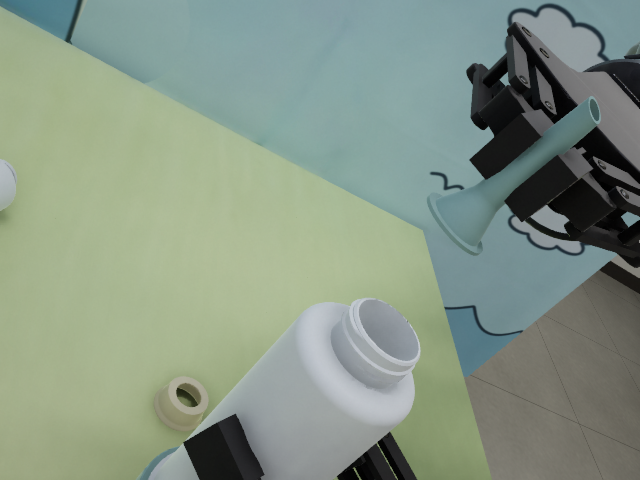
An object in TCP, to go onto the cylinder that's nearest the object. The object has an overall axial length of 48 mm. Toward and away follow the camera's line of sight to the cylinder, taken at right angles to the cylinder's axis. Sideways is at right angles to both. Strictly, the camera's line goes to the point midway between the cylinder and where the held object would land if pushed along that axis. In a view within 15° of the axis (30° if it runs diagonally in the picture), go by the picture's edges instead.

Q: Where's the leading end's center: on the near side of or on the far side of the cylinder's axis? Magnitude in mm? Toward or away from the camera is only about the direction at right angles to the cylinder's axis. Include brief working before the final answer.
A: Leading end at (453, 224), cylinder at (389, 329)
Gap along the axis ≈ 29.7 mm
Pushed straight on, it lands at (389, 291)
Its miss has a component of 26.4 px to the far side
Scale that way ≈ 1.73 px/mm
Offset = 26.4 / 1.73 = 15.3 mm
Final answer: 15.3 mm to the far side
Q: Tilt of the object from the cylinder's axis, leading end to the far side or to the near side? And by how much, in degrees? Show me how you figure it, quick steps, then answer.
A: Leading end at (453, 224)
30 mm back along its center line: (540, 153)
If it were straight, that would be at (530, 145)
The difference has a component of 1.9 px to the far side
At about 0.84 px/mm, that's 1.9 / 0.84 = 2.3 mm
Its rear end leans asin(2.3 / 30) = 4° that way, so its leading end points to the near side
Final answer: 4° to the near side
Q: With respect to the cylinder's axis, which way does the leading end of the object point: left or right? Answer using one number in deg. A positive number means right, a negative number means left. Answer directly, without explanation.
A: -6
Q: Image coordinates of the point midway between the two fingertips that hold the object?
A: (517, 170)
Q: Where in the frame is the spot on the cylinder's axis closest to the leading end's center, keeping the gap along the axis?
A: (459, 260)
